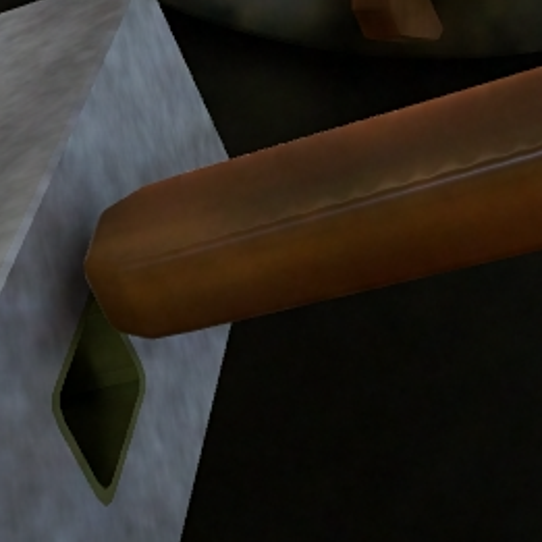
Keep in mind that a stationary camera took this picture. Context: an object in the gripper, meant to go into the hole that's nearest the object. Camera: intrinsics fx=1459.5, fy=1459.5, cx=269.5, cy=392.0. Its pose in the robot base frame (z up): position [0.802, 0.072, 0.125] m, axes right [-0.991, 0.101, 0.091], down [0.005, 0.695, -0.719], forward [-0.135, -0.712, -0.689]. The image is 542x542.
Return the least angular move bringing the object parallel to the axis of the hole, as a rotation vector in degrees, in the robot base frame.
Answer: [0, 1, 0]
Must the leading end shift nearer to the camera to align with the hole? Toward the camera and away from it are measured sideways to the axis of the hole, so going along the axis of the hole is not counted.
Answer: yes
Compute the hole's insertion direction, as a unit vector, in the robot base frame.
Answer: [0.87, -0.18, -0.46]
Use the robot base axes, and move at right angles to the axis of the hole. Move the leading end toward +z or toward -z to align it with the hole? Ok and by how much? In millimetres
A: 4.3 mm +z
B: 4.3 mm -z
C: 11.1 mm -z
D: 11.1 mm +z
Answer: B
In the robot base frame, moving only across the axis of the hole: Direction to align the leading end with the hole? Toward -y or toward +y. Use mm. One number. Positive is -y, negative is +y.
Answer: -7.3
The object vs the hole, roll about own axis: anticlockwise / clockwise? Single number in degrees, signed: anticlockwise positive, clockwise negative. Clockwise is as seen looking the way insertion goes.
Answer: 2
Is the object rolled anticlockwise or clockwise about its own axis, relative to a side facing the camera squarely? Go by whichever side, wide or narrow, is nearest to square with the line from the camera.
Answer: anticlockwise
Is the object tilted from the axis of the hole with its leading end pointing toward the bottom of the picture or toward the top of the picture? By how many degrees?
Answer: up, 1°
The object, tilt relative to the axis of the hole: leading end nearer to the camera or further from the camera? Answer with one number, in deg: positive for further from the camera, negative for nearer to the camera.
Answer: 0
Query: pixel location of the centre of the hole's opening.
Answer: (102, 391)
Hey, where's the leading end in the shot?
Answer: (103, 272)
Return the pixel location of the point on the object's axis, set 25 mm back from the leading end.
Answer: (449, 184)
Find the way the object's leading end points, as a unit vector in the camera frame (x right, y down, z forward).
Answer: [-0.93, 0.20, 0.31]
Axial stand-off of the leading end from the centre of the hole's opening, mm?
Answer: 1.1 mm
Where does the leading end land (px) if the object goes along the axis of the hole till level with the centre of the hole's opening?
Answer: (90, 275)
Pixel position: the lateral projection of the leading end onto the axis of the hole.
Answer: (115, 388)
